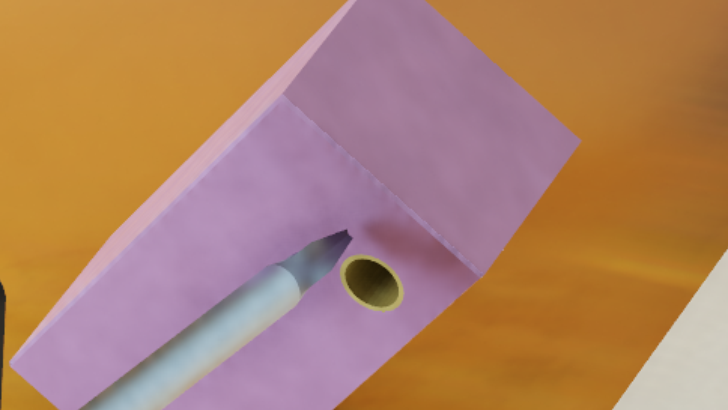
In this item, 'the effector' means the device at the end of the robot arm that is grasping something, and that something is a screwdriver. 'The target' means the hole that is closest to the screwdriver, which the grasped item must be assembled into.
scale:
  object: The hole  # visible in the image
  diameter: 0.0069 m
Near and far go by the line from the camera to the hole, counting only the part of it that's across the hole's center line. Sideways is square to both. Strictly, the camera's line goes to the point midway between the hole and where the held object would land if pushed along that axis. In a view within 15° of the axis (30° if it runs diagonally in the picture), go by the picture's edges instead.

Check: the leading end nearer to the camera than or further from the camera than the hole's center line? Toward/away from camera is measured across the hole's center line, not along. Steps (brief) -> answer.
Leading end at (346, 235), hole at (371, 283)
Gap along the axis ≈ 2.1 mm
Pushed straight in, it lands at (354, 224)
Its miss has a component of 36.6 px nearer to the camera
Scale that way ≈ 5.9 px/mm
Offset = 36.6 / 5.9 = 6.2 mm
Final answer: Nearer
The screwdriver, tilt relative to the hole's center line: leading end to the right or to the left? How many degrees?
11 degrees right
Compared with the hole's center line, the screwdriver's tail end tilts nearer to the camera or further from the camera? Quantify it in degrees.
1 degree nearer
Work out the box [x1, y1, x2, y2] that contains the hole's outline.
[345, 259, 398, 307]
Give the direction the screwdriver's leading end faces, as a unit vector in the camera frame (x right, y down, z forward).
[0.58, -0.44, 0.68]
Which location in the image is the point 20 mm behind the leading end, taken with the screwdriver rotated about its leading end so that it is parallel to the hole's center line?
(268, 339)
